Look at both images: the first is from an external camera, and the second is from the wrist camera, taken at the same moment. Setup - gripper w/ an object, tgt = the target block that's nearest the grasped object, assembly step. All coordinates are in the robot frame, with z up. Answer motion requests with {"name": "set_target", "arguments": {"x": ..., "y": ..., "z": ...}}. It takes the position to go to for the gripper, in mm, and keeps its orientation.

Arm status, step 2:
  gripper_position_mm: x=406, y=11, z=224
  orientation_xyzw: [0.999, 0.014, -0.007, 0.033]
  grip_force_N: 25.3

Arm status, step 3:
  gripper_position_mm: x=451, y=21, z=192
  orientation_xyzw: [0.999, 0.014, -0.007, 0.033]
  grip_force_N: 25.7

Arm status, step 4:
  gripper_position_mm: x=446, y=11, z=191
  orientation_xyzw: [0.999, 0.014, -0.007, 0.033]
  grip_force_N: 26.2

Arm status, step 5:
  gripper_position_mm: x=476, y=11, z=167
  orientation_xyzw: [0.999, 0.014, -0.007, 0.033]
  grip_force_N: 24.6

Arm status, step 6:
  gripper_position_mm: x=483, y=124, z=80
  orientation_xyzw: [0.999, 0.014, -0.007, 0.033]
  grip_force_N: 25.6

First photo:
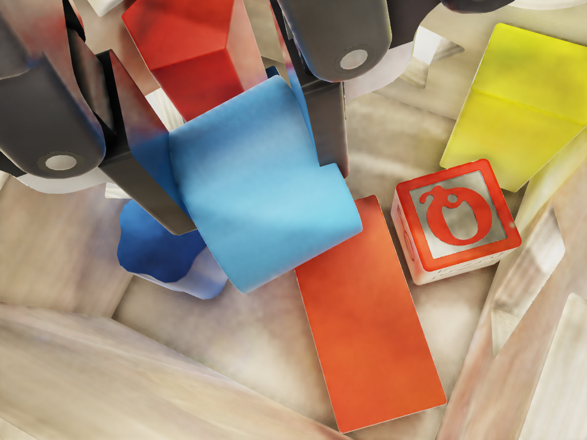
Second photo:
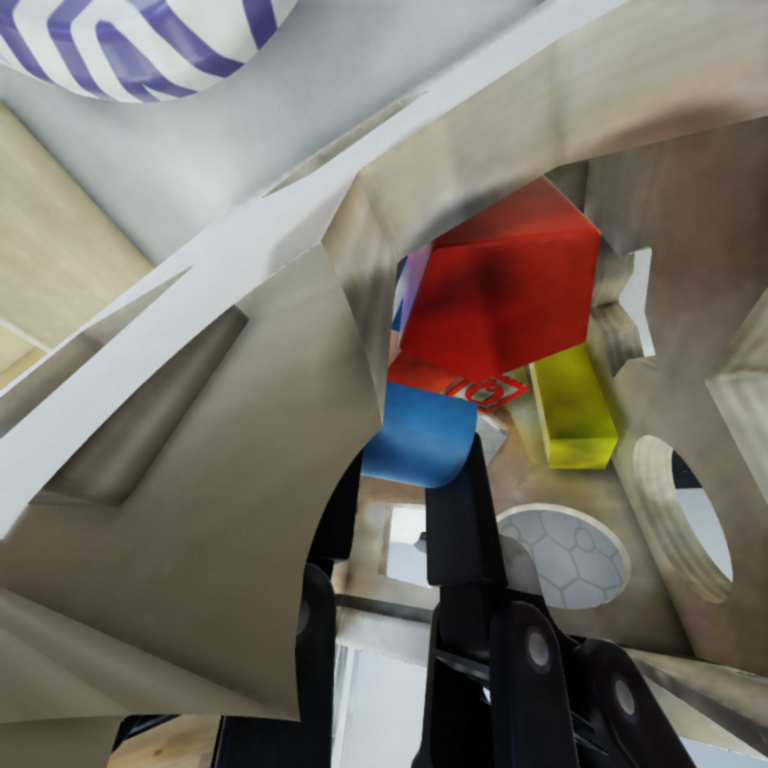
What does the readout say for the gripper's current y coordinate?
124 mm

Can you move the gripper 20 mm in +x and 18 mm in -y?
{"name": "set_target", "arguments": {"x": 503, "y": 106, "z": 80}}
